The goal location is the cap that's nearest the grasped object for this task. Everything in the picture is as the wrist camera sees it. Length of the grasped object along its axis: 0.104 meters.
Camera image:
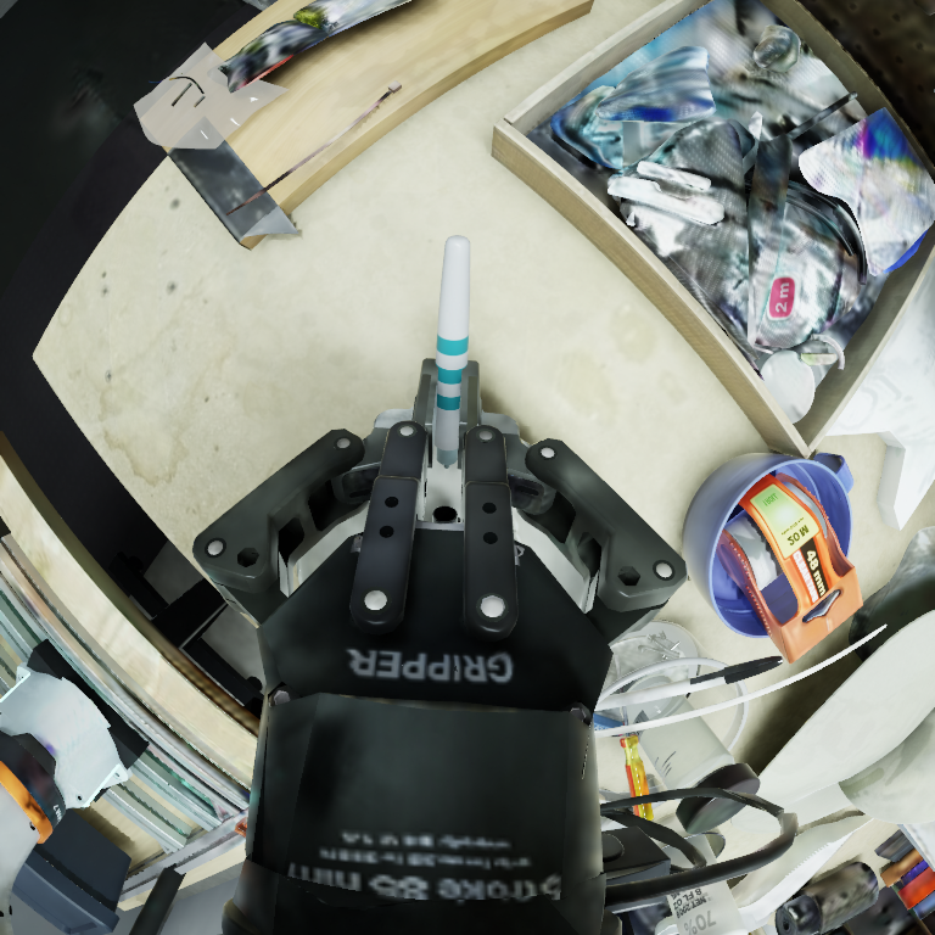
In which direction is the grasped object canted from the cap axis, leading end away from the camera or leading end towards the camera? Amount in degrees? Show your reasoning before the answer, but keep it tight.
If it were straight, the grasped object would be seen about 53° from end-on
It's seen about 43° from end-on
Its back end leans 53 - 43 = 10° towards the camera, so its leading end points away from the camera
=> away, 10°

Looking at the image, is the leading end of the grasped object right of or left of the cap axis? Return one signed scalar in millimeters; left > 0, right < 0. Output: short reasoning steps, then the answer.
Leading end at (446, 467), cap at (445, 513)
Gap along the axis ≈ 30.2 mm
Pushed straight in, it lands at (445, 518)
Its miss has a component of 0.9 px right
Scale that way ≈ 2.08 px/mm
Offset = 0.9 / 2.08 = 0.4 mm
=> -0.4

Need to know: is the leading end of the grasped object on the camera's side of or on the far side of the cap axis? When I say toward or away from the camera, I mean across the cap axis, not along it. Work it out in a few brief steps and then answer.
Leading end at (446, 467), cap at (445, 513)
Gap along the axis ≈ 30.2 mm
Pushed straight in, it lands at (445, 518)
Its miss has a component of 4.2 px towards the camera
Scale that way ≈ 1.41 px/mm
Offset = 4.2 / 1.41 = 3.0 mm
=> camera's side

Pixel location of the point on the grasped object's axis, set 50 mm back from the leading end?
(450, 374)

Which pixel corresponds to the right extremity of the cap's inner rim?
(456, 514)

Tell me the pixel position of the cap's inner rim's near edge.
(444, 521)

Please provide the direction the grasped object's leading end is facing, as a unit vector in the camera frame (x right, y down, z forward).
[-0.06, 0.68, 0.73]

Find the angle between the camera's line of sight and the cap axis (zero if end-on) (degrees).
47°

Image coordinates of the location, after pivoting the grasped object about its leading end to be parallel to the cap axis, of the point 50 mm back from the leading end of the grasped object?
(448, 363)

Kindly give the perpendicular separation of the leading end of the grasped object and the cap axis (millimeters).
3.0 mm
